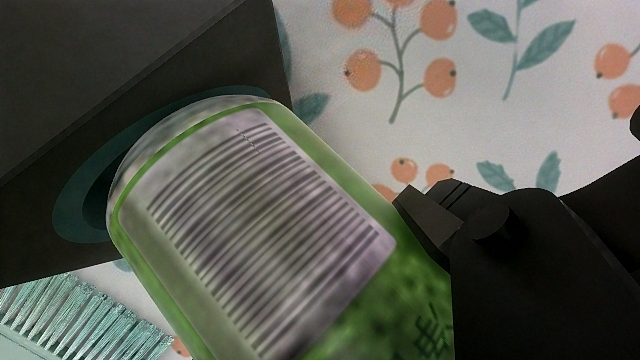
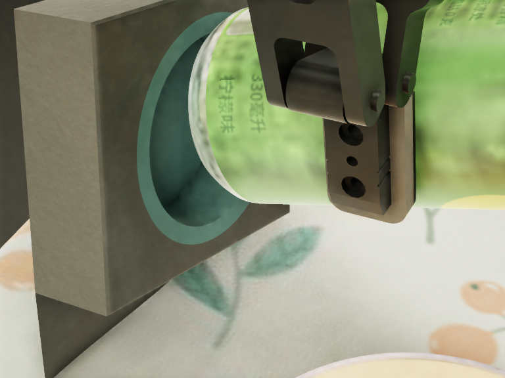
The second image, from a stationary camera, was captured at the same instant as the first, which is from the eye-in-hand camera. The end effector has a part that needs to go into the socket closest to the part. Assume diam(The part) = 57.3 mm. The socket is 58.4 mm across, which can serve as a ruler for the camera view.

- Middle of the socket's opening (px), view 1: [190, 169]
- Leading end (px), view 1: [206, 163]
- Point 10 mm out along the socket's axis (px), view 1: [210, 192]
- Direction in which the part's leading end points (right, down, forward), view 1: [-0.69, -0.68, 0.24]
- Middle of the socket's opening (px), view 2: [212, 129]
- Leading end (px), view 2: [236, 105]
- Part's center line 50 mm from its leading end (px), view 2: [387, 102]
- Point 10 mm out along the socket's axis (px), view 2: [240, 135]
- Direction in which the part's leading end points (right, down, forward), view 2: [-0.83, -0.02, 0.56]
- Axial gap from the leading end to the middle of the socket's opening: 4.6 mm
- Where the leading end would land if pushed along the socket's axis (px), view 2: [223, 103]
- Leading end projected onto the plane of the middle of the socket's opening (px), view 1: [196, 152]
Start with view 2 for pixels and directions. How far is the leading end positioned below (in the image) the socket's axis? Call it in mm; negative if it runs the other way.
-8.4
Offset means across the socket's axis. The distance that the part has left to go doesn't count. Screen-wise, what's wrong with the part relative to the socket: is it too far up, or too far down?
It's too far up on the screen.
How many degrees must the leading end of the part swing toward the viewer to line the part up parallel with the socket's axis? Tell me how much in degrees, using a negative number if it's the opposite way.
1
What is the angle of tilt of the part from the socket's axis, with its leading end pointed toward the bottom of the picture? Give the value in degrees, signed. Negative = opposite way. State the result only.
11
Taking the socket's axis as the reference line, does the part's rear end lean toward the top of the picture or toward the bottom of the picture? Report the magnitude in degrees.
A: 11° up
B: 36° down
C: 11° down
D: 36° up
A
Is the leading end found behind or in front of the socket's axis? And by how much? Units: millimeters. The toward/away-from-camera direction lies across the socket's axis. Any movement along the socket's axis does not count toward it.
Behind, 3.0 mm
